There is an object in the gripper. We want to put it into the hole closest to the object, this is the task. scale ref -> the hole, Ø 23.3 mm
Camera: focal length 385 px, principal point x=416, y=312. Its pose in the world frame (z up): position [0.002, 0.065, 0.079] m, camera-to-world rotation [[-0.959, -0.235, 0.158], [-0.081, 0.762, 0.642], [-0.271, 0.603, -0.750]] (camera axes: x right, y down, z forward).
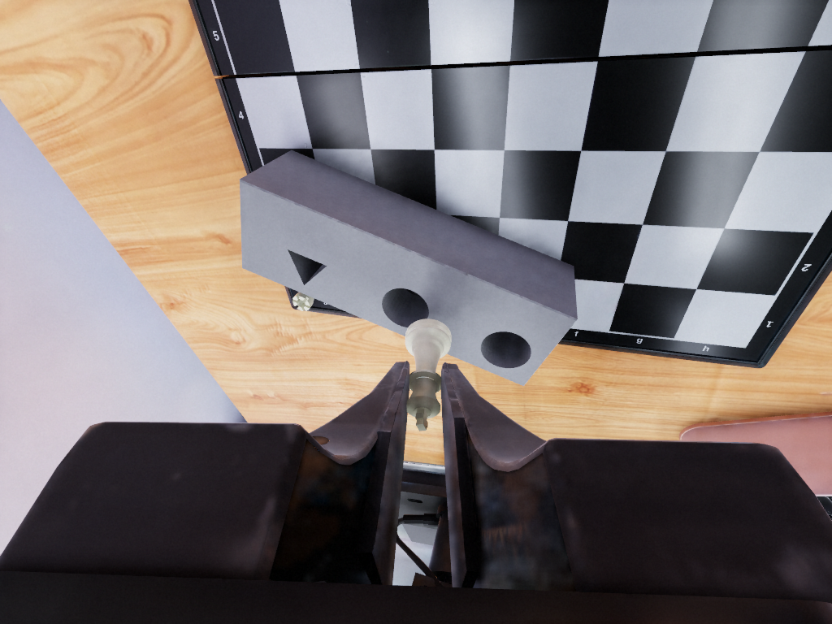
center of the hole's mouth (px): x=405, y=308
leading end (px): x=428, y=335
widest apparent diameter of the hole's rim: 49 px
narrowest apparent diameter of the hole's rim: 36 px
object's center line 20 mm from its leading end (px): x=425, y=370
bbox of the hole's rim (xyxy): [382, 288, 428, 327]
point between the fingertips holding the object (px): x=424, y=359
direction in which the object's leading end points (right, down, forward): [0.08, -0.63, 0.77]
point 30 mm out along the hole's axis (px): x=384, y=351
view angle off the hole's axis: 42°
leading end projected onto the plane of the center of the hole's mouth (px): x=437, y=311
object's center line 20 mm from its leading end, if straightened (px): x=415, y=368
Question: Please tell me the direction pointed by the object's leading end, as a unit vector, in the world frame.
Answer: [0.19, 0.01, -0.98]
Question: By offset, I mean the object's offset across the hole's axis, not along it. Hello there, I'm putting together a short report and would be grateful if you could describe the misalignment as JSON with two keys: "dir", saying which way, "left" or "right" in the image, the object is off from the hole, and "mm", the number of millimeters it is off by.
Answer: {"dir": "right", "mm": 14.6}
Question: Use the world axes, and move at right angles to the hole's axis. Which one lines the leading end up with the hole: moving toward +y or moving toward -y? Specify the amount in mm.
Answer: +y, 3.2 mm
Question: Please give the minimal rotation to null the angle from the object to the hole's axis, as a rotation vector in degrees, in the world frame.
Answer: [0, 11, 0]
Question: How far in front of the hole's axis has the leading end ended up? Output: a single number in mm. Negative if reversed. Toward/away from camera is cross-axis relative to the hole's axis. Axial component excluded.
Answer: +6.6
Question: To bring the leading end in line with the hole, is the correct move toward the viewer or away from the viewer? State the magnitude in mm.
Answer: away, 6.6 mm
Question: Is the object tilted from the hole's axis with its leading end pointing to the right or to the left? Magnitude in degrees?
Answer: left, 11°
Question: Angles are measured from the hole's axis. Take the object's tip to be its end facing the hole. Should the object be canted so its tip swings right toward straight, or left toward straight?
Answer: Right
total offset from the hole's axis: 16.0 mm
